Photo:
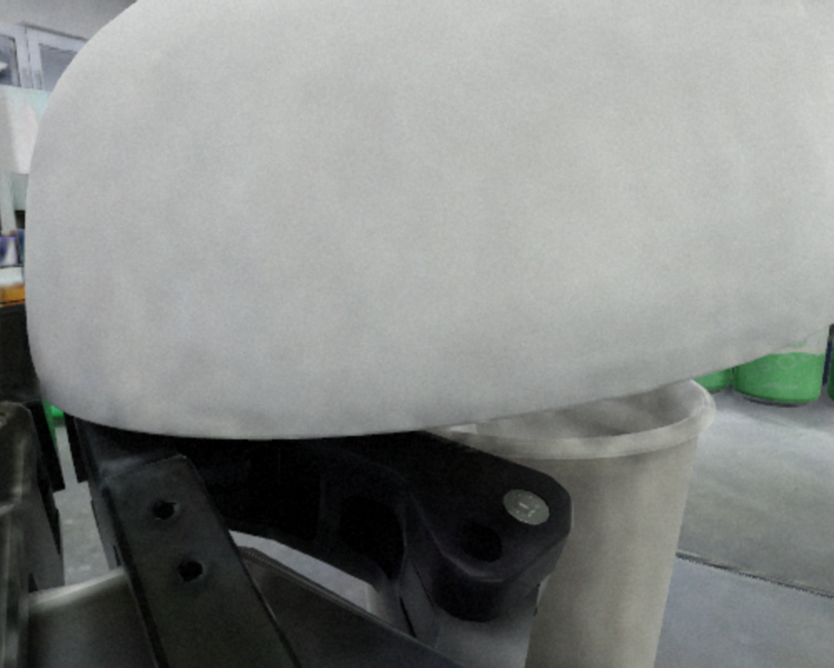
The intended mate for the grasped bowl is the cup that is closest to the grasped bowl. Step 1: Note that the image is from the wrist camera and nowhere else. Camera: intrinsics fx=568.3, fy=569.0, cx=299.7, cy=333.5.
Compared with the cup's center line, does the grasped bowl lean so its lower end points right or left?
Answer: Right
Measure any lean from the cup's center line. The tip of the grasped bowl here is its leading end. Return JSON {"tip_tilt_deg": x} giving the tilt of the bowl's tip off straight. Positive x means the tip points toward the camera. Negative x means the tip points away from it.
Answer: {"tip_tilt_deg": -5}
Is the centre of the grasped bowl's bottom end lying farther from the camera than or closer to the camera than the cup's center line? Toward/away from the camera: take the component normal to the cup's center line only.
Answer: Closer
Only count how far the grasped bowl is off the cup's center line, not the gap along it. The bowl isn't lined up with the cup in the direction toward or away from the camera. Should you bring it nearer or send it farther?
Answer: Farther
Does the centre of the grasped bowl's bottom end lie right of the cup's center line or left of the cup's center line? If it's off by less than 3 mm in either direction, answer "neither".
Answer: Left
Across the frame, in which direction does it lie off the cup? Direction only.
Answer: left
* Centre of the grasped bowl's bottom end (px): [396, 285]
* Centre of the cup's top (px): [505, 377]
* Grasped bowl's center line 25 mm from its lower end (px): [382, 184]
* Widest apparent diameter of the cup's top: 379 px
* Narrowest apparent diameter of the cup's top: 100 px
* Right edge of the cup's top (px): [702, 382]
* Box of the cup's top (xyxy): [335, 341, 714, 442]
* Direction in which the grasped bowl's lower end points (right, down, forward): [0.18, 0.95, 0.25]
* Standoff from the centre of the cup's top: 26.5 mm
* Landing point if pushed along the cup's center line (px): [397, 386]
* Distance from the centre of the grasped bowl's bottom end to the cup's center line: 29.6 mm
